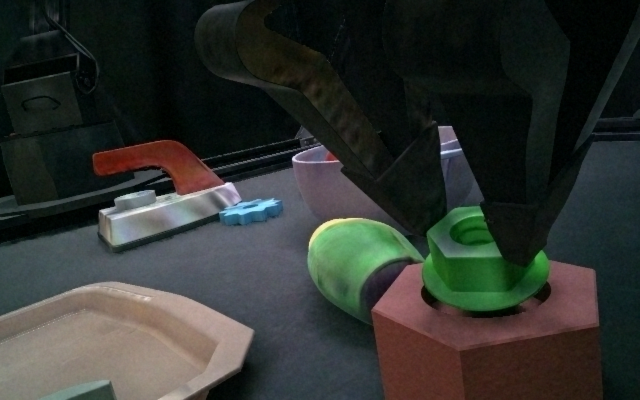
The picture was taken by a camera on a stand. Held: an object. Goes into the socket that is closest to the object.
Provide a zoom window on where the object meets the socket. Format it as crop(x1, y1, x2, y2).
crop(360, 140, 590, 370)
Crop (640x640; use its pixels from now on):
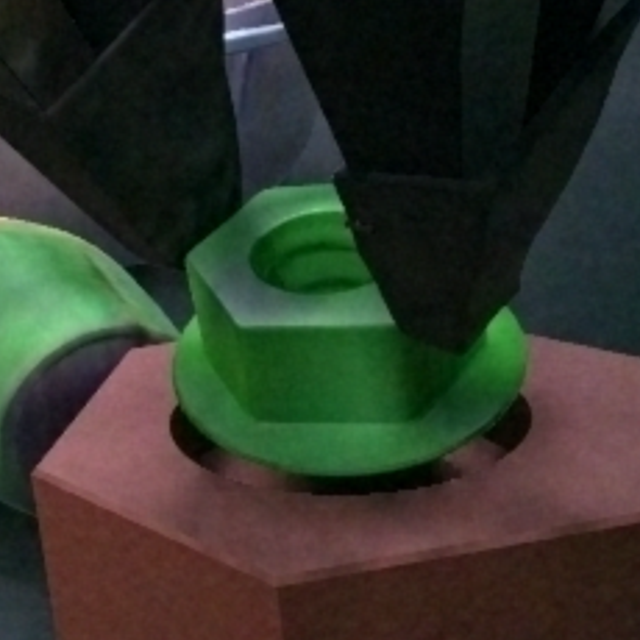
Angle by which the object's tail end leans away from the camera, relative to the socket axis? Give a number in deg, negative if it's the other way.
-17
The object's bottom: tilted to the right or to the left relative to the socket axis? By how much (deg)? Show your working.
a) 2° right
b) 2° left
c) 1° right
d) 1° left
Bottom at [342, 359]
10 mm back along its center line: [329, 277]
If it were straight, that would be at [332, 263]
The difference has a component of 4.5 px to the left
At about 10.92 px/mm, that's 4.5 / 10.92 = 0.4 mm
Its tail end leans asin(0.4 / 10) = 2° that way, so its bottom points to the right
Answer: a
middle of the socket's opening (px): [342, 413]
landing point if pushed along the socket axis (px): [347, 414]
